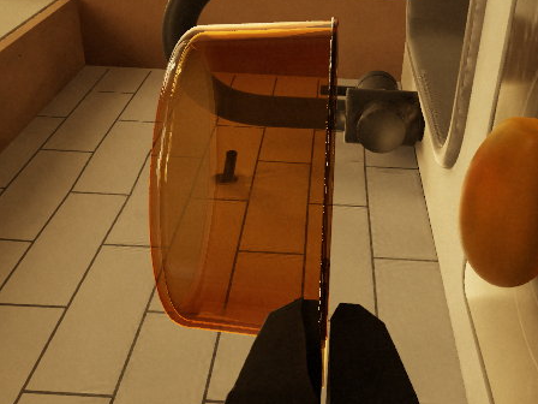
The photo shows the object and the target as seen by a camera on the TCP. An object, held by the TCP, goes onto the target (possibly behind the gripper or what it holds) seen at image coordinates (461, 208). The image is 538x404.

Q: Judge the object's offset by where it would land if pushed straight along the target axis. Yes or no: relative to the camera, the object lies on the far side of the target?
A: Yes
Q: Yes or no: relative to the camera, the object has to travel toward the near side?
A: Yes
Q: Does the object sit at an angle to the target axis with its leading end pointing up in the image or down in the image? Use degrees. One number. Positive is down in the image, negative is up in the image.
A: -1
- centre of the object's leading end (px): (331, 180)
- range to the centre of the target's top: 16.7 cm
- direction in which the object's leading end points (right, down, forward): [1.00, 0.04, 0.00]
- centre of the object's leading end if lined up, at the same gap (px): (330, 201)
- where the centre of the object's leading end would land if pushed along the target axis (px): (457, 187)
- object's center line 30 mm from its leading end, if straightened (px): (217, 174)
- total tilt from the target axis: 1 deg
